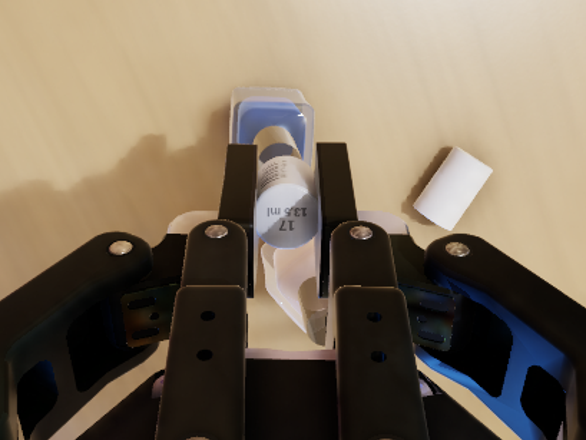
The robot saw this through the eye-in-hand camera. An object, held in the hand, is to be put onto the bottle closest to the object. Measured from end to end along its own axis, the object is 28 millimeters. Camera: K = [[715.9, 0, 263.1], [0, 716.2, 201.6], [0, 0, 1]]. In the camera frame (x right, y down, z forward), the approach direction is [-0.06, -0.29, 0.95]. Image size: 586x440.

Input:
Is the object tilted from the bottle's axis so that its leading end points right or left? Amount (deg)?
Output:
right, 4°

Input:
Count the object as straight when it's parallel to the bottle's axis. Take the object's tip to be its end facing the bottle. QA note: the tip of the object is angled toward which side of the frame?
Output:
Right

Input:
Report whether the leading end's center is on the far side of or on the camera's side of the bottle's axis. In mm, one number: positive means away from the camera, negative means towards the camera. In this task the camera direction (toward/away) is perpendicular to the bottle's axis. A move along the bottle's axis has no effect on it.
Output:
+3

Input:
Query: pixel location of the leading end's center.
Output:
[285, 186]

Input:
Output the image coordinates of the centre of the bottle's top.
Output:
[279, 164]

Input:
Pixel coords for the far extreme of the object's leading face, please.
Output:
[294, 214]

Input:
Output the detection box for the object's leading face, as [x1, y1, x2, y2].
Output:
[254, 155, 316, 216]

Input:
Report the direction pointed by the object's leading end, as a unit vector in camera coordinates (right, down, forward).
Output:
[0.02, -0.29, 0.96]

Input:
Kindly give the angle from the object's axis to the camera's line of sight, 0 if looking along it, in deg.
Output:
16°

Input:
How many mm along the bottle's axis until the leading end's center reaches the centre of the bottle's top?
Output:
Unclear when looking along the axis: roughly 0 to 22 mm. A look from the side would settle it.

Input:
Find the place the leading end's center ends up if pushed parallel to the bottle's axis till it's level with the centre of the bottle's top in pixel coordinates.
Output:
[282, 175]

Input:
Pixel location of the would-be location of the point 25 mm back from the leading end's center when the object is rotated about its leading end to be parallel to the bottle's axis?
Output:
[294, 214]

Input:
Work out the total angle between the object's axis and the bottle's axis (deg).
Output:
4°
